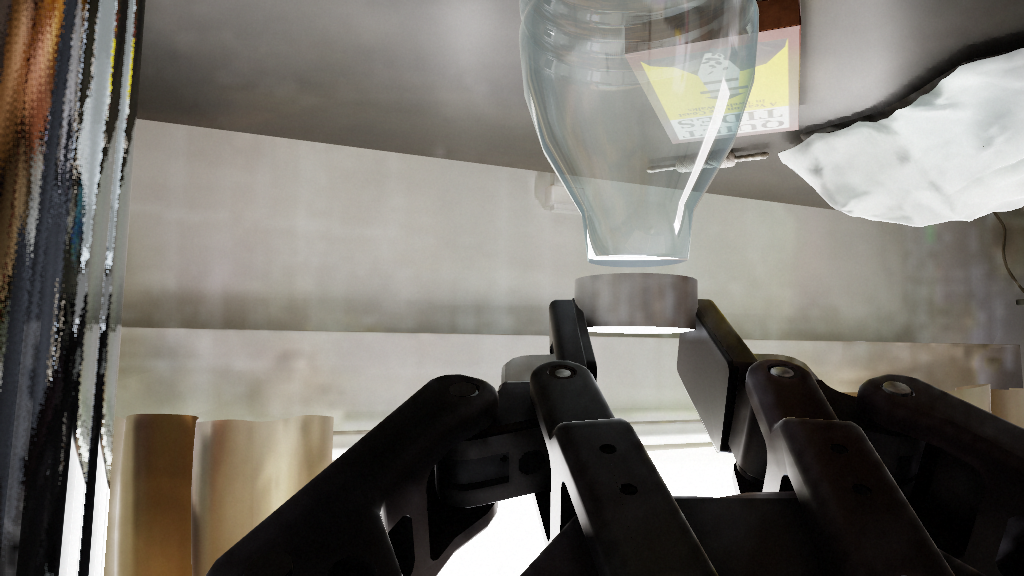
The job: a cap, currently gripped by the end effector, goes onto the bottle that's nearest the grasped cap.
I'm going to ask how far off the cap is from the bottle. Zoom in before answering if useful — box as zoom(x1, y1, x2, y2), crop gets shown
zoom(500, 180, 690, 370)
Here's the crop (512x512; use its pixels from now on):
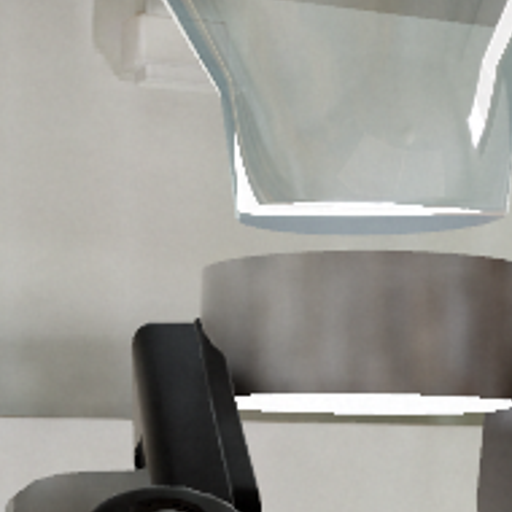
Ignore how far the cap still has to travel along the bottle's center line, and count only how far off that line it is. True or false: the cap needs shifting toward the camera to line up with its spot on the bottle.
False
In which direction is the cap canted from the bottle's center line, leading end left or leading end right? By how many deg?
right, 1 degree
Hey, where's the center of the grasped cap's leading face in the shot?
(363, 272)
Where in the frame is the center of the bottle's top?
(370, 216)
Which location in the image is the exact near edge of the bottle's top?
(370, 194)
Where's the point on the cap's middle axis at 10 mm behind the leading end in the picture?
(363, 382)
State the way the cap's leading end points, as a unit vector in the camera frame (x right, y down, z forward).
[0.02, -0.99, 0.12]
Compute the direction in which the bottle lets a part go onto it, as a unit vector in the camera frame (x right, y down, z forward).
[0.01, -0.99, 0.11]
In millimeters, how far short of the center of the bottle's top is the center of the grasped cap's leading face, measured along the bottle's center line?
6 mm
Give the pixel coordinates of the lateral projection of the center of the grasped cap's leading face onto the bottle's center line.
(371, 277)
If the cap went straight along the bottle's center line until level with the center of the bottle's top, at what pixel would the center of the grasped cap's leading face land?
(362, 210)
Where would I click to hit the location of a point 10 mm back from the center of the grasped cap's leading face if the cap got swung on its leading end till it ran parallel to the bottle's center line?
(365, 382)
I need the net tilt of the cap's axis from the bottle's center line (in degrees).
1 degree
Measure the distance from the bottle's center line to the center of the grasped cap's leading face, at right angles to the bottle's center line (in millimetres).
4 mm
